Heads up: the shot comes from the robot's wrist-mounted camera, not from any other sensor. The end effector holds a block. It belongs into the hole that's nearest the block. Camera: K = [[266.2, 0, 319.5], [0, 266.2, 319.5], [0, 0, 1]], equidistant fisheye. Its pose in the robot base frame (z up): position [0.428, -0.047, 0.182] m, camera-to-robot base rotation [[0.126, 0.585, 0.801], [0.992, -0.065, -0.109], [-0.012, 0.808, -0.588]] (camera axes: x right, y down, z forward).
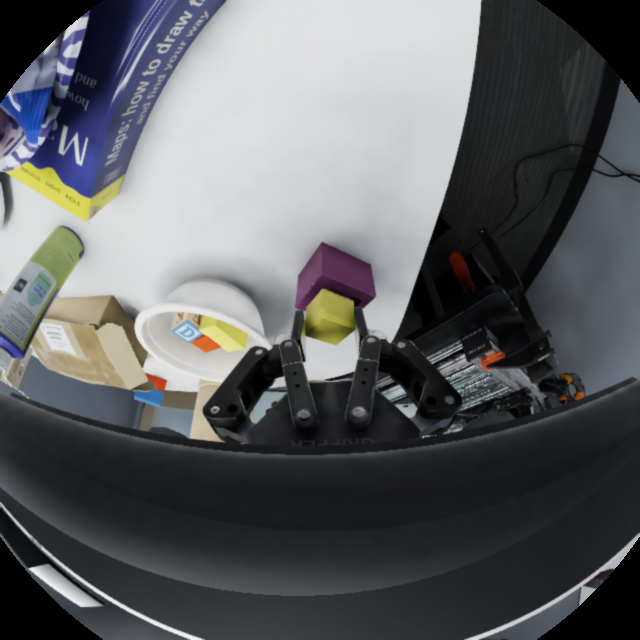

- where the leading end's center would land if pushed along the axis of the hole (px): (329, 296)
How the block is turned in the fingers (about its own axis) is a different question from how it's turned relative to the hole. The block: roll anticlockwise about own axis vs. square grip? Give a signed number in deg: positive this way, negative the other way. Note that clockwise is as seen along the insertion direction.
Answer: -34
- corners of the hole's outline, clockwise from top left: (331, 288), (363, 300), (344, 318), (314, 308)
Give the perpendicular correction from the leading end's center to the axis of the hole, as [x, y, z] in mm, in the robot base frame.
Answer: [10.5, 6.4, 0.0]
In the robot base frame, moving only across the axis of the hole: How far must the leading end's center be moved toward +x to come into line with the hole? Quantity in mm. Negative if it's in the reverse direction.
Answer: +11
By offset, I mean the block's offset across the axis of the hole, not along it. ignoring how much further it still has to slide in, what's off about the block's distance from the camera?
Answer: it's too close
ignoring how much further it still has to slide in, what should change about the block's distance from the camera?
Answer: make it farther
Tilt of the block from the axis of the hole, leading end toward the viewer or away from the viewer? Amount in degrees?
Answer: 0°
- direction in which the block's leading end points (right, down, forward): [0.02, -0.81, 0.58]
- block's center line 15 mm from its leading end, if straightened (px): (329, 318)
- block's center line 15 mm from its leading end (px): (329, 319)
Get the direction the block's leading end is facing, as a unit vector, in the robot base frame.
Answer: [-0.01, 0.01, -1.00]
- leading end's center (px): (329, 303)
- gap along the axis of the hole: 7 mm
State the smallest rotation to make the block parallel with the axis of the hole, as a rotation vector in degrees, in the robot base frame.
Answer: [-1, 0, 0]
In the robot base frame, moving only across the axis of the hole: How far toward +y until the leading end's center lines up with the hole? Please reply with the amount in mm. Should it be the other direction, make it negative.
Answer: +6
